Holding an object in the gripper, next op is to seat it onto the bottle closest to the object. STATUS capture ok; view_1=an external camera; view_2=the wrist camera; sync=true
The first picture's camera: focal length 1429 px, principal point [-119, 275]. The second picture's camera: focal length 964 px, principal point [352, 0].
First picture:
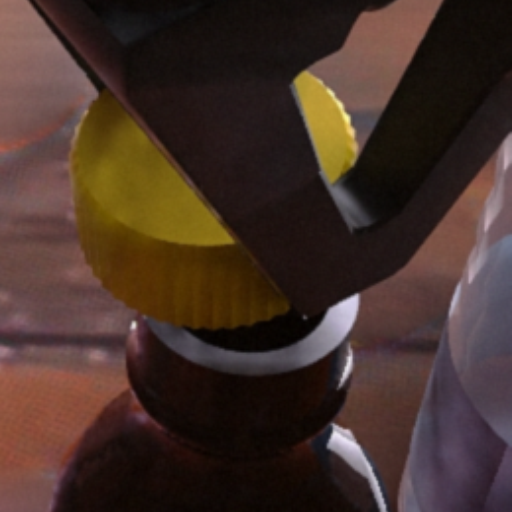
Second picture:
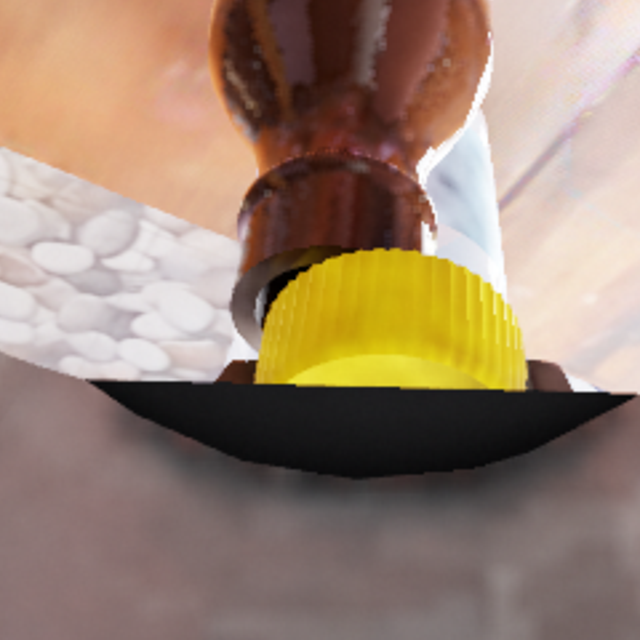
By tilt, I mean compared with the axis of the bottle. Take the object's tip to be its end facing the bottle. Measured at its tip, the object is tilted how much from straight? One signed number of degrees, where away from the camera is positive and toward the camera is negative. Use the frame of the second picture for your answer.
+6°

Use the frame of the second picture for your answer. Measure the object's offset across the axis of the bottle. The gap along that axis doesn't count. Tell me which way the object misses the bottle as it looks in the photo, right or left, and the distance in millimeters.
Right, 7.6 millimeters
